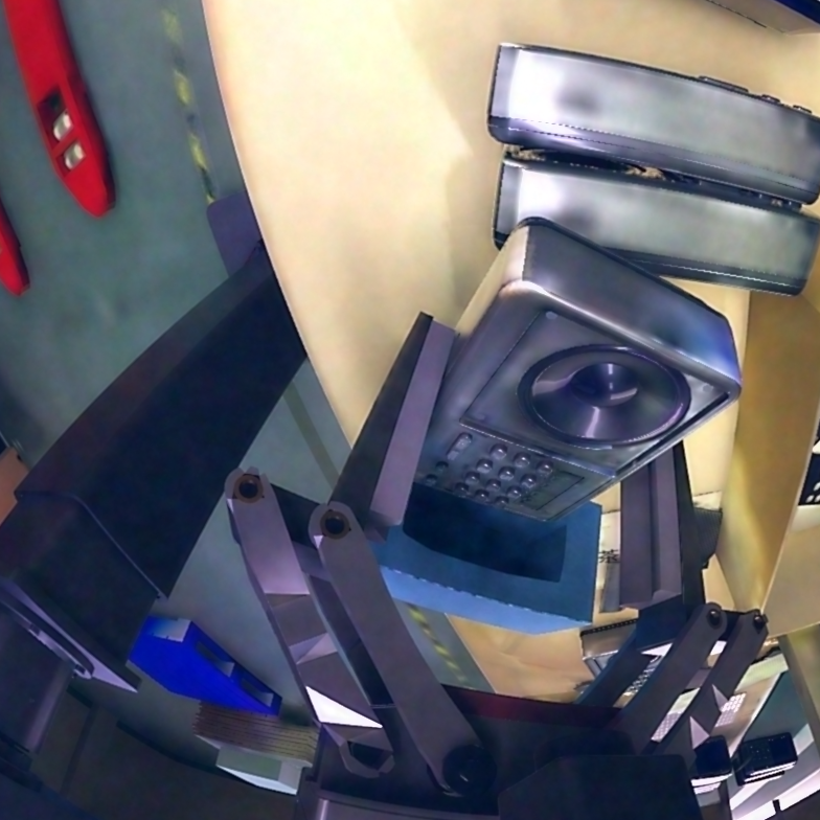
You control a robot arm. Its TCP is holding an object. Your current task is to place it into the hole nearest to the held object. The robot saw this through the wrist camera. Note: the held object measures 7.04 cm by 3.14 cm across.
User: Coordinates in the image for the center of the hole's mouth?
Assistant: x=490, y=529

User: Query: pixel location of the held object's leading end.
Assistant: x=477, y=472

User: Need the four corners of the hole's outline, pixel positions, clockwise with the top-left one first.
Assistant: x=419, y=465, x=568, y=519, x=560, y=588, x=398, y=538

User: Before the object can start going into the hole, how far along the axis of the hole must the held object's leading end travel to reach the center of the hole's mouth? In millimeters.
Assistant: 13.1 mm

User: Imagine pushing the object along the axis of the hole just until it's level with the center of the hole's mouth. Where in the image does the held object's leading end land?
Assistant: x=466, y=483

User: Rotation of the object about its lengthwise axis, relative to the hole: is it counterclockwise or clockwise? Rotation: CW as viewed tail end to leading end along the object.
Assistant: Counterclockwise

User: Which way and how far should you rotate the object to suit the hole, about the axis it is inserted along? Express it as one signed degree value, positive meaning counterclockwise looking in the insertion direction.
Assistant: -2°

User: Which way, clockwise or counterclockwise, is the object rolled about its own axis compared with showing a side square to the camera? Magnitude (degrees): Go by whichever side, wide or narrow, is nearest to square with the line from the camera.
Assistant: Counterclockwise, 30°

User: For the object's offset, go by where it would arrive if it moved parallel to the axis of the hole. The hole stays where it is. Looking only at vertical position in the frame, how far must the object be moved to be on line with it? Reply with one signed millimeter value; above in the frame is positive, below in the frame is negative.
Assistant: -18.5 mm

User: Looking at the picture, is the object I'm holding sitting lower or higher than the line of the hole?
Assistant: higher

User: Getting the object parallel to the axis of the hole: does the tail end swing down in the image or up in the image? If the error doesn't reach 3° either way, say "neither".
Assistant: neither

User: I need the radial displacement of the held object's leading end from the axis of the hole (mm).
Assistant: 22.2 mm
